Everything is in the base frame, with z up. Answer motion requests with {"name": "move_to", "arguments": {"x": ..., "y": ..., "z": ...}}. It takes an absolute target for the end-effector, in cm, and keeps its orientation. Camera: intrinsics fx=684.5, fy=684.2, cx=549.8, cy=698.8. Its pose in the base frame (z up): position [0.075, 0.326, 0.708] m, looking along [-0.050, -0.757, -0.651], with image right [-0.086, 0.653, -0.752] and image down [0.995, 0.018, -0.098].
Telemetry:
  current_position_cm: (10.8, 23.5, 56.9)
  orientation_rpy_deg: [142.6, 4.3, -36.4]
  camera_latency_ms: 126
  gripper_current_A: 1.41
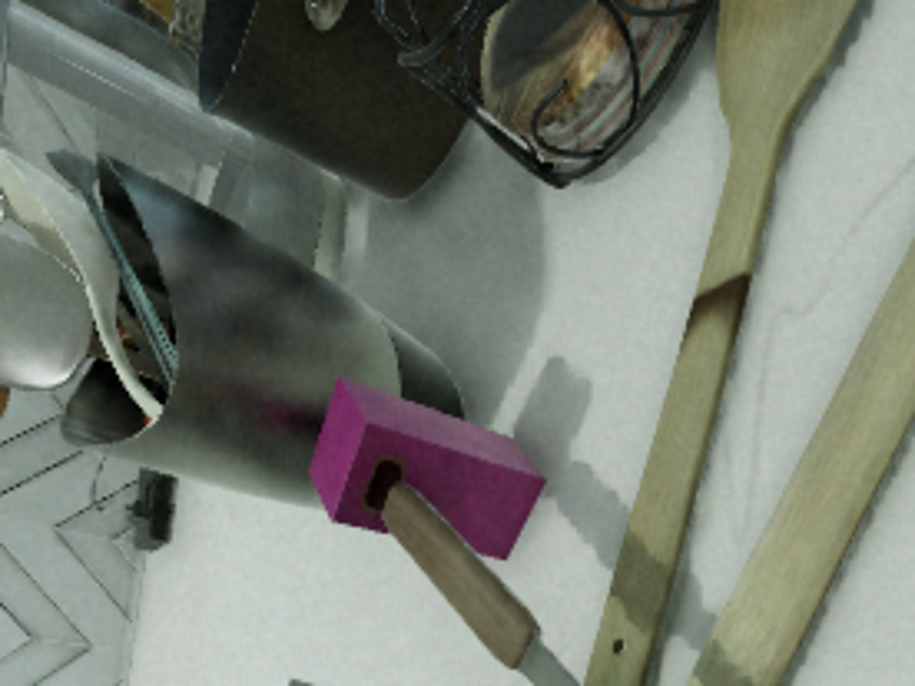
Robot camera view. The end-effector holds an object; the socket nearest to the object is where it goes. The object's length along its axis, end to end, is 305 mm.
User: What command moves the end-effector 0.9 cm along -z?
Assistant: {"name": "move_to", "arguments": {"x": 10.8, "y": 23.5, "z": 56.0}}
